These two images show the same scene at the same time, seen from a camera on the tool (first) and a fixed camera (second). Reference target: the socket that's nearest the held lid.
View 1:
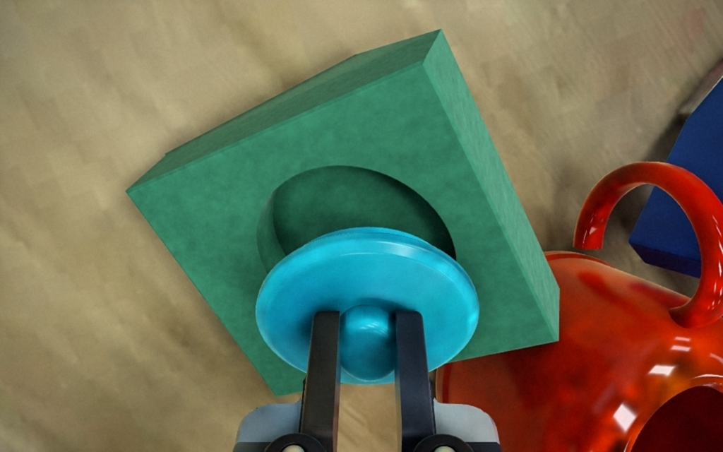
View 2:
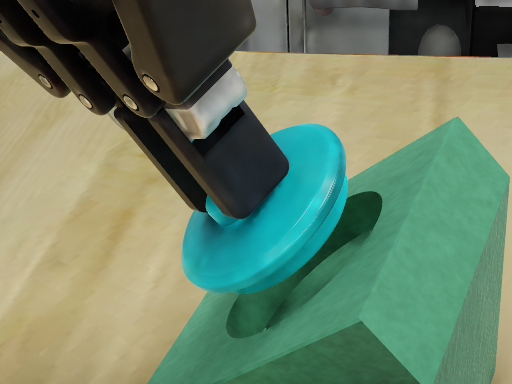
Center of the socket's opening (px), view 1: (353, 256)
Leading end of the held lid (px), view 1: (366, 291)
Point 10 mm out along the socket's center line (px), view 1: (343, 277)
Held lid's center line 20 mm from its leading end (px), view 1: (366, 351)
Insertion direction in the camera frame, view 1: [0.26, -0.53, 0.81]
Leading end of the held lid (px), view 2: (280, 224)
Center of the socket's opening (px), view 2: (302, 262)
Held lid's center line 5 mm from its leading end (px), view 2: (268, 213)
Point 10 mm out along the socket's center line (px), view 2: (279, 238)
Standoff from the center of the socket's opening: 14.7 mm
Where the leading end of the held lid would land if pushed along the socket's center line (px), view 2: (314, 261)
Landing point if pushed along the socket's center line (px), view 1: (379, 259)

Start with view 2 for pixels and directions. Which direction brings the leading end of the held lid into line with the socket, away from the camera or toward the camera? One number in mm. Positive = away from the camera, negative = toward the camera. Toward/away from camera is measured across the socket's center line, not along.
7.3

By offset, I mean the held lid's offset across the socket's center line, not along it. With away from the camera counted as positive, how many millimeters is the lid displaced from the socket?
-7.3 mm

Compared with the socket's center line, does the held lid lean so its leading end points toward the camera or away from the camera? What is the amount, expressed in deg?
Away, 17°

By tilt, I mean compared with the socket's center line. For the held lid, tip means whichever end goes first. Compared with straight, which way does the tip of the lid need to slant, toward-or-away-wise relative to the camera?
Toward the camera

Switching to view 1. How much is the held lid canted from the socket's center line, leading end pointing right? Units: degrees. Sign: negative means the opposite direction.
-17

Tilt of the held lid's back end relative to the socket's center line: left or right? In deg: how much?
Right, 17°

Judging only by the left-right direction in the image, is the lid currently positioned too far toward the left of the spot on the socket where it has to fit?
No

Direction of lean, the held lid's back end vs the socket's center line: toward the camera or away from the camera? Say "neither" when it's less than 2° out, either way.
Away

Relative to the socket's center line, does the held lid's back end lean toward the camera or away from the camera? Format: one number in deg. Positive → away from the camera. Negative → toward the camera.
3
